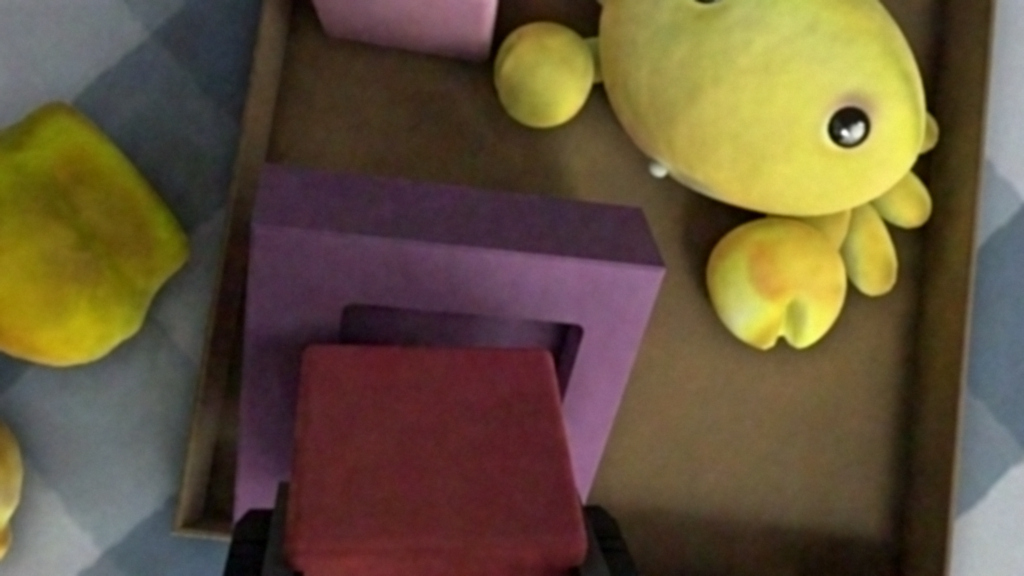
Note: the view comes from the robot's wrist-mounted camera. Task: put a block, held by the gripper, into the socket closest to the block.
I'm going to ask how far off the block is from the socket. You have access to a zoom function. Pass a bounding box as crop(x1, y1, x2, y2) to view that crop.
crop(70, 86, 560, 576)
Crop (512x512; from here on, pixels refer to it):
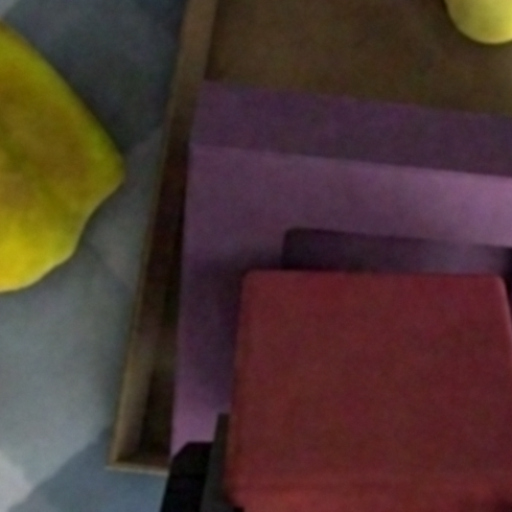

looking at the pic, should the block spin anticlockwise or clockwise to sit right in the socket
clockwise

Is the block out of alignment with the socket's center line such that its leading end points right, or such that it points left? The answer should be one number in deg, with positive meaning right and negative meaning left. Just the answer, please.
0

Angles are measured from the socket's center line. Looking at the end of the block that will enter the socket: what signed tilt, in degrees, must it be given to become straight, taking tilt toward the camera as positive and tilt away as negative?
-2°

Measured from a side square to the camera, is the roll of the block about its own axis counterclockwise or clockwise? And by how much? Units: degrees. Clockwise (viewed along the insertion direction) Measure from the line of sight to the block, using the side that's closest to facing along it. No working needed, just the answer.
5° clockwise

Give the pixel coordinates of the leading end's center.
[368, 359]

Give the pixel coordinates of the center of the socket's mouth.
[394, 334]

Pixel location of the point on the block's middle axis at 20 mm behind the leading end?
[371, 435]

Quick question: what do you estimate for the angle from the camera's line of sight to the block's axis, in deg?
46

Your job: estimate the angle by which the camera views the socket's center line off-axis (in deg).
43

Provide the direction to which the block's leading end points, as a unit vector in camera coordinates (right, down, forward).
[-0.10, -0.61, 0.78]

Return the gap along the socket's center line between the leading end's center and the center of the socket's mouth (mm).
6

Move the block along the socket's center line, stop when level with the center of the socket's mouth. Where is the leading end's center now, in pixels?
[367, 340]
